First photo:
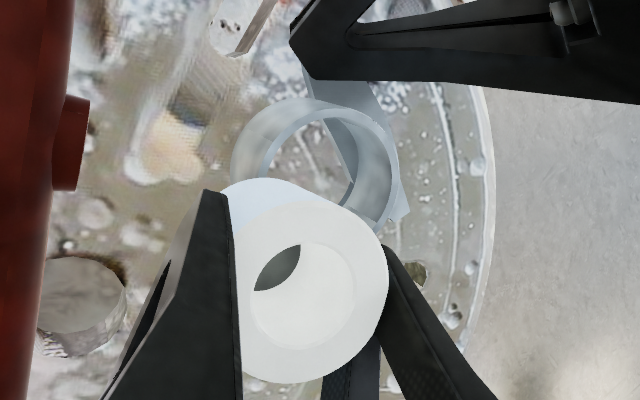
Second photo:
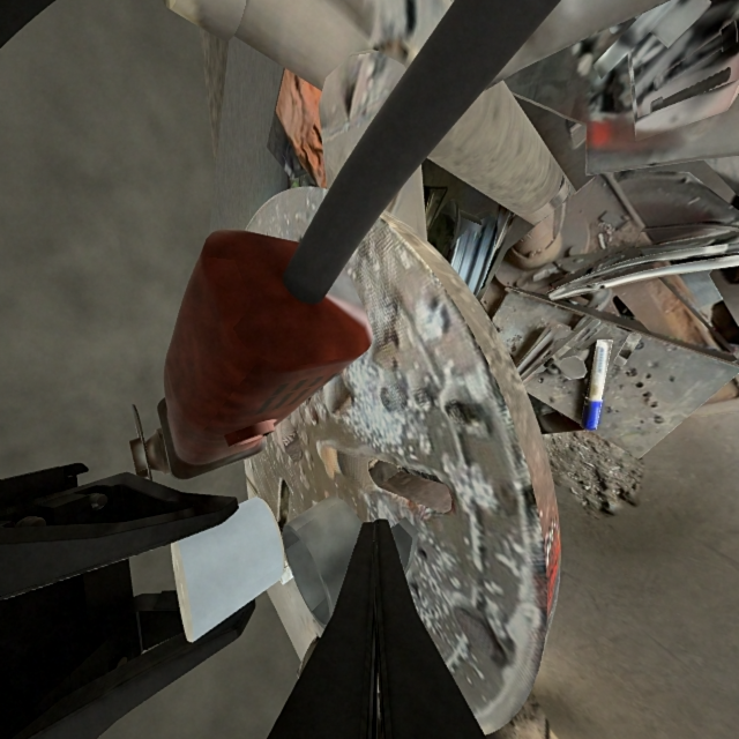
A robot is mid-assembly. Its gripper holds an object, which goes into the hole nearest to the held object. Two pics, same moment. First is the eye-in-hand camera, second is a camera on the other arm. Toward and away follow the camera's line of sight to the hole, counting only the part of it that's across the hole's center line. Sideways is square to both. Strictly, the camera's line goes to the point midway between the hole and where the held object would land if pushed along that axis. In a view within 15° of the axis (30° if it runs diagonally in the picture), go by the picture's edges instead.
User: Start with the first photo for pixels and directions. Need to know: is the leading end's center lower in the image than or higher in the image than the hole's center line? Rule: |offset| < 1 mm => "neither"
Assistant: lower
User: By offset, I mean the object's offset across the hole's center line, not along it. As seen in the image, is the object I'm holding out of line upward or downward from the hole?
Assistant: downward
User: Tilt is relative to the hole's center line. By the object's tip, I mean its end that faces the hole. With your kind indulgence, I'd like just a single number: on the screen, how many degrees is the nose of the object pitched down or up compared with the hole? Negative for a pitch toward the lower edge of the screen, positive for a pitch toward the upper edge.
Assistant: -6°
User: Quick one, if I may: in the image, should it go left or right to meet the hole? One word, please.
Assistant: right
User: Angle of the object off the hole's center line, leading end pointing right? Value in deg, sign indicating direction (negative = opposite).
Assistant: 3
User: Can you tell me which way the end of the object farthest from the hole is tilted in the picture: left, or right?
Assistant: Left
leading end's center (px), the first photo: [260, 250]
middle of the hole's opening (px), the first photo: [331, 187]
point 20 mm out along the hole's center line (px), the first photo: [370, 210]
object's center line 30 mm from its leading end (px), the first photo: [301, 292]
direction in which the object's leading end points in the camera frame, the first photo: [-0.35, -0.17, 0.92]
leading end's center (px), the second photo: [268, 535]
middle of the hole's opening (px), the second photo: [304, 574]
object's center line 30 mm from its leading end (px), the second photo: [186, 581]
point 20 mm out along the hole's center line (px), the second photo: [252, 617]
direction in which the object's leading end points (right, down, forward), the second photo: [0.71, -0.09, 0.70]
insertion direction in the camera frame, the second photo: [0.73, -0.20, 0.66]
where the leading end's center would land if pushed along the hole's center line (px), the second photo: [278, 528]
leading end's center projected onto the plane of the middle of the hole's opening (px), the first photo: [254, 243]
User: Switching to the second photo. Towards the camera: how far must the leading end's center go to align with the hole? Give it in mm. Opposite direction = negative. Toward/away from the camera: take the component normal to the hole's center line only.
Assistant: 11.0
